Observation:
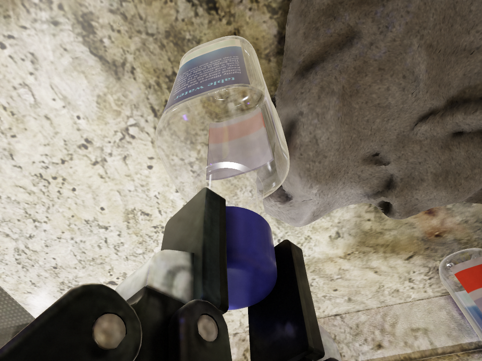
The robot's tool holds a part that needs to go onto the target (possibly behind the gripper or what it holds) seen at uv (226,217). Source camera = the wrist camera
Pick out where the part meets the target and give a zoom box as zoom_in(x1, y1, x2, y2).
zoom_in(140, 140, 300, 300)
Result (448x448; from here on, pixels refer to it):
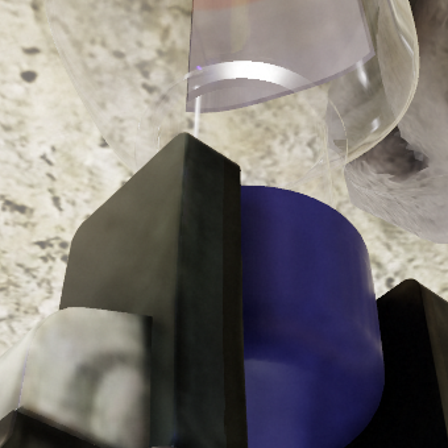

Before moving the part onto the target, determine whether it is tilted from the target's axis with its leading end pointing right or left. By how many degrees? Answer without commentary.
0°

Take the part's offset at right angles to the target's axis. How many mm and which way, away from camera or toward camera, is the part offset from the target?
1.9 mm toward the camera.

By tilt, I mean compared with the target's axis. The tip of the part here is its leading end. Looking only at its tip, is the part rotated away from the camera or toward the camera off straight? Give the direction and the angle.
Toward the camera, 5°

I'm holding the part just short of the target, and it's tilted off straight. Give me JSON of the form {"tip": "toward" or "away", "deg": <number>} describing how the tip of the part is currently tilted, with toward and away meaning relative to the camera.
{"tip": "toward", "deg": 5}
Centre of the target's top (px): (243,218)
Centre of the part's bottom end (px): (244,274)
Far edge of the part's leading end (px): (245,350)
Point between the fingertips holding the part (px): (272,261)
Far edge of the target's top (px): (244,285)
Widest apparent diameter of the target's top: 187 px
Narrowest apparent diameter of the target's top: 141 px
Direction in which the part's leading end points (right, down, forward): [-0.05, -0.63, 0.77]
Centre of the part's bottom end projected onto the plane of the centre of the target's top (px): (243,207)
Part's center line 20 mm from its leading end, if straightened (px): (246,409)
